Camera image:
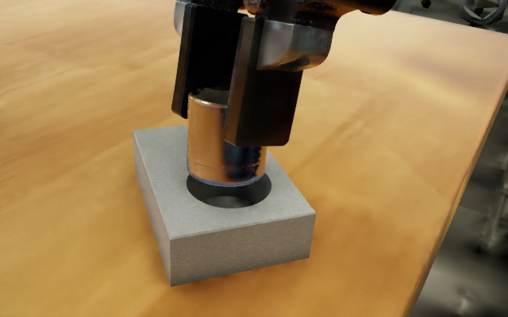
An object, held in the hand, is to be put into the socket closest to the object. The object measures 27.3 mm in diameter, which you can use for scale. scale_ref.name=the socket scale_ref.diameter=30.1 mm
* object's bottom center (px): (225,173)
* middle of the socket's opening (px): (229,182)
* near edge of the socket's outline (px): (228,208)
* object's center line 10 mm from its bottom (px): (227,146)
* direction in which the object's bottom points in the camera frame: [-0.07, 0.94, 0.35]
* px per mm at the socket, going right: 2.8
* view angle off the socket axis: 56.0 degrees
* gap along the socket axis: 0.005 m
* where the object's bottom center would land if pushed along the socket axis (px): (225,183)
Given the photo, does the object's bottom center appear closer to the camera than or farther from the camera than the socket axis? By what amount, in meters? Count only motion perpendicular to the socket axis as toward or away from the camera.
closer, 0.001 m
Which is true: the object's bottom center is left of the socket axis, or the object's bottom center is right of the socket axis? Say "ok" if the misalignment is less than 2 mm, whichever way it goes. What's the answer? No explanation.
ok
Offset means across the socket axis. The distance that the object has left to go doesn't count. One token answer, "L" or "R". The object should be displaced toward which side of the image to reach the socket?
R
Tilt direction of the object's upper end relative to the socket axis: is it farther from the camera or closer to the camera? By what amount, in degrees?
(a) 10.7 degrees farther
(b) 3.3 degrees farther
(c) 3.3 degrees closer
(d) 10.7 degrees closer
a
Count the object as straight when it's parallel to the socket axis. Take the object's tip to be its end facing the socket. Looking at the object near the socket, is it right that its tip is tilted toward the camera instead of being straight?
Yes
